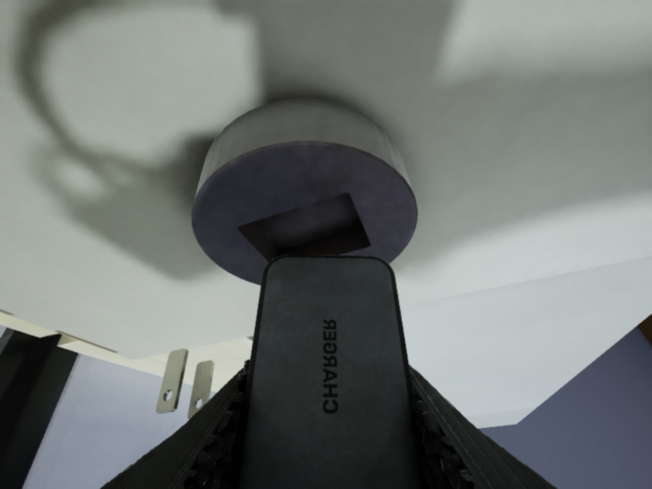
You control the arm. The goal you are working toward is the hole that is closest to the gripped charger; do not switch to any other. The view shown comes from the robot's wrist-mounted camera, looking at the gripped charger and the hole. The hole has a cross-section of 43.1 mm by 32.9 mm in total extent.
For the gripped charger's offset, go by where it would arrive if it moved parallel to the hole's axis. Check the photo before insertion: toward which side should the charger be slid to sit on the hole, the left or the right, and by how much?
The left, 6 mm
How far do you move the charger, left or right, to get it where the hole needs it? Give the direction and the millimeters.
6 mm left
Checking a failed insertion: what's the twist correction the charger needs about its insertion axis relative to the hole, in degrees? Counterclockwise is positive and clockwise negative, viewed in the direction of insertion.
22°
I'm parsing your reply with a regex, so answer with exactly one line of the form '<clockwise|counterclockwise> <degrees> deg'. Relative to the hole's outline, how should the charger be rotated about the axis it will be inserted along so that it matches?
counterclockwise 22 deg
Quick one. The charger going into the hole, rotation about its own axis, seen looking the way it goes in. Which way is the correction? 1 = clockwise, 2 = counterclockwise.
2
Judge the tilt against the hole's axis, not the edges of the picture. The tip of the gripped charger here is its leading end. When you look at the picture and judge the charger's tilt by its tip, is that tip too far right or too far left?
The tip is too far right.
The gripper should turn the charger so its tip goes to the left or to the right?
So the tip goes to the left.
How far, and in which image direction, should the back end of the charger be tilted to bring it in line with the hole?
4° to the right
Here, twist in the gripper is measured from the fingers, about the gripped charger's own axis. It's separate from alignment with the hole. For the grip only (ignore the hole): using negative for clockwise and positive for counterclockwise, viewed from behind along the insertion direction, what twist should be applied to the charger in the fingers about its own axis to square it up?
2°
